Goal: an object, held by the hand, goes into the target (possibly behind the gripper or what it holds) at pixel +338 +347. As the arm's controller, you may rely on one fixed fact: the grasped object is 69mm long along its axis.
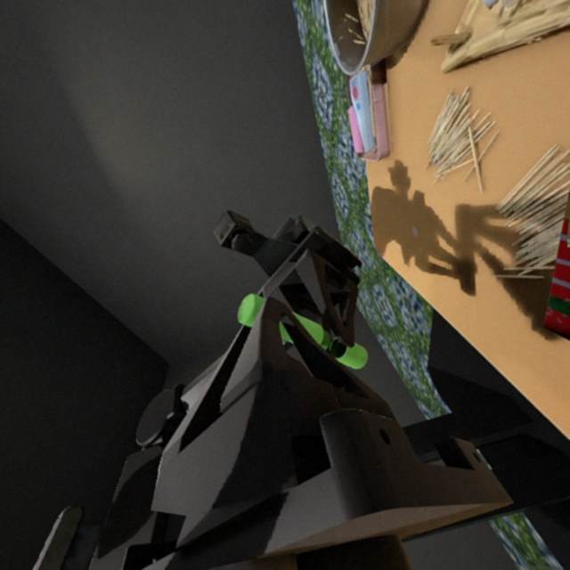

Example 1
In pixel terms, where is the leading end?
[323, 340]

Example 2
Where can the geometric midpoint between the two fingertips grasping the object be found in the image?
[265, 312]

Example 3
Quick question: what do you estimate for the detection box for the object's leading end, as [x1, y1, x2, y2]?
[315, 331, 330, 350]

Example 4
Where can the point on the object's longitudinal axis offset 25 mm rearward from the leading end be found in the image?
[298, 330]

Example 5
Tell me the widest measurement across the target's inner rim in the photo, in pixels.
21

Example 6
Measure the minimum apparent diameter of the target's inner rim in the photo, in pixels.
16

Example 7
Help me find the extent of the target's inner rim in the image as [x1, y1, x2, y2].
[330, 337, 347, 358]

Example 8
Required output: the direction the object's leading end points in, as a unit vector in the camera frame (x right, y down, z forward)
[0.75, 0.41, 0.52]

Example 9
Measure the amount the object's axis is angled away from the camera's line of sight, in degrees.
45

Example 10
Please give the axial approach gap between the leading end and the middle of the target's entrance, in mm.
17.1

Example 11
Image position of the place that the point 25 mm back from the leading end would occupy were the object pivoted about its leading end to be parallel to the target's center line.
[298, 328]

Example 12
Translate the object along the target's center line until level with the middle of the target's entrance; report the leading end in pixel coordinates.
[338, 348]

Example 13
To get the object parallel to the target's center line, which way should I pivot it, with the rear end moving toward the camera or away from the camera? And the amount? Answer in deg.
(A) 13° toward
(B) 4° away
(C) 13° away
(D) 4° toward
B

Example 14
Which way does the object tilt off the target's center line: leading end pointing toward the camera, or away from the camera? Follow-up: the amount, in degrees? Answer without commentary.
4° away

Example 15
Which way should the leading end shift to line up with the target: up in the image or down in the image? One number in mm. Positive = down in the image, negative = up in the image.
-0.4

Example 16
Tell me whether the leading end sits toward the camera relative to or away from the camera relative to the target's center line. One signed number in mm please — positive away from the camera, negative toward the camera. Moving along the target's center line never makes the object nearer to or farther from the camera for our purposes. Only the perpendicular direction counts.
0.2

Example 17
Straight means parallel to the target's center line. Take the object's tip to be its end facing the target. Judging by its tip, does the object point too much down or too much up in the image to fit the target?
up
